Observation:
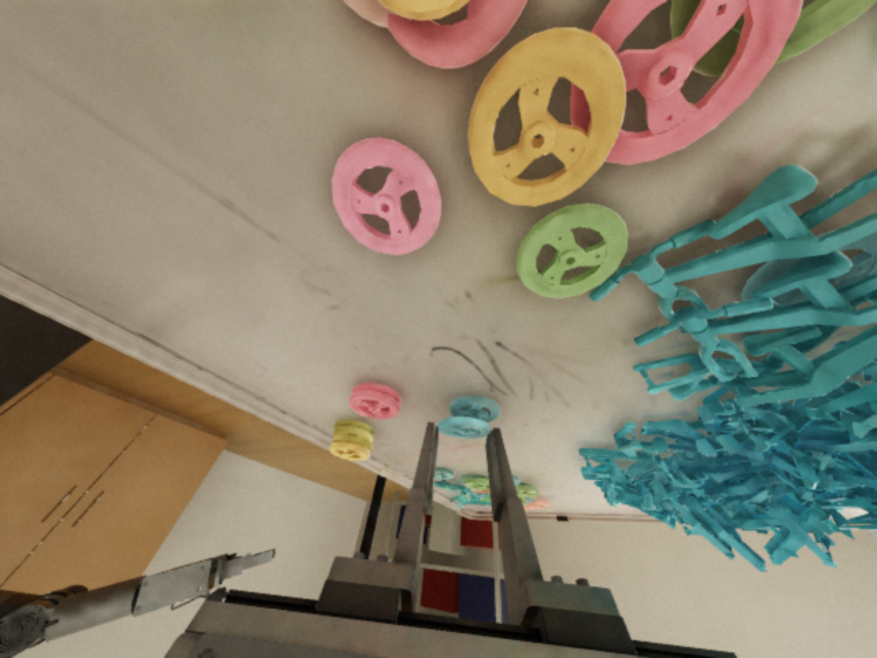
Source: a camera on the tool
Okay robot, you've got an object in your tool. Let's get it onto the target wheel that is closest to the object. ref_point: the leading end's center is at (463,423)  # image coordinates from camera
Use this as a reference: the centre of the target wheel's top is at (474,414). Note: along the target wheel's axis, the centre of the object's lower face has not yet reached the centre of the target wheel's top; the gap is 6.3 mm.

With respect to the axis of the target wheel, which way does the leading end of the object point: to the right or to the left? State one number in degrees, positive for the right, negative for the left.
0
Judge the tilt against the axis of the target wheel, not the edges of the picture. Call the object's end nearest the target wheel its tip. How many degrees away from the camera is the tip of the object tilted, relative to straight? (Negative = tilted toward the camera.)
-6°
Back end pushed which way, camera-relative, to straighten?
Toward the camera.
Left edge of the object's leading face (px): (438,422)
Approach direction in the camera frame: [0.10, -0.72, 0.69]
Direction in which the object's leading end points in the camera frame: [0.09, -0.79, 0.61]
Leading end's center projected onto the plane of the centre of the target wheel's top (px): (464,413)
